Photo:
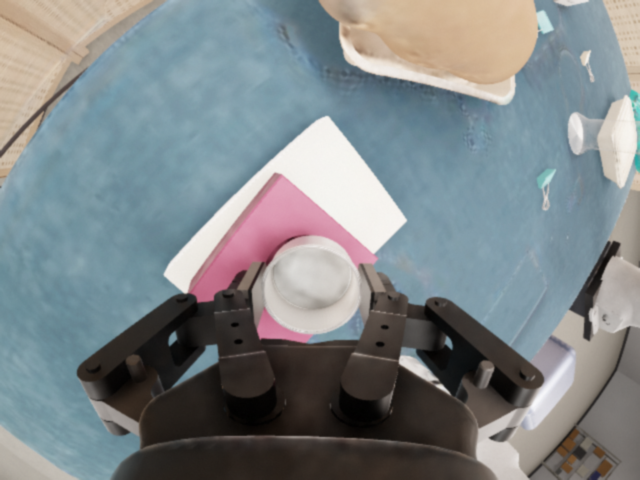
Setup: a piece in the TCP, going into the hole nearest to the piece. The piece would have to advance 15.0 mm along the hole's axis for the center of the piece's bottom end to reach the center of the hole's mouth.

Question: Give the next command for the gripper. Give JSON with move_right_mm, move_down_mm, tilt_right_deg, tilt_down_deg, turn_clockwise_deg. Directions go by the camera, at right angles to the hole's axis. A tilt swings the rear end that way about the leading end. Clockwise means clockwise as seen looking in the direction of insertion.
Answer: {"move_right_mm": -1.0, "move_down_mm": 5.4, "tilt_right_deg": 16, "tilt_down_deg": -3, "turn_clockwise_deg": 0}

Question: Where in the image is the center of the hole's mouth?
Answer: (303, 274)

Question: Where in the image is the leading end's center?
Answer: (311, 274)

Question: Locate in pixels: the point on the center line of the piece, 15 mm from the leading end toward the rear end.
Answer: (311, 287)

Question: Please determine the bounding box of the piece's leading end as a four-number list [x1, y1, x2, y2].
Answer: [270, 234, 353, 310]

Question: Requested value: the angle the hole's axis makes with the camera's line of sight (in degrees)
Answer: 26

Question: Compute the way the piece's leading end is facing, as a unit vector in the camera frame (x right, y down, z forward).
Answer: [-0.02, -0.32, 0.95]

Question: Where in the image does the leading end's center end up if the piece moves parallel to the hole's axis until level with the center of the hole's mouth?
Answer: (305, 265)

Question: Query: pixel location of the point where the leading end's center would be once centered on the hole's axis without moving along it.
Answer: (310, 283)

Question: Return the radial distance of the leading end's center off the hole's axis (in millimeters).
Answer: 5
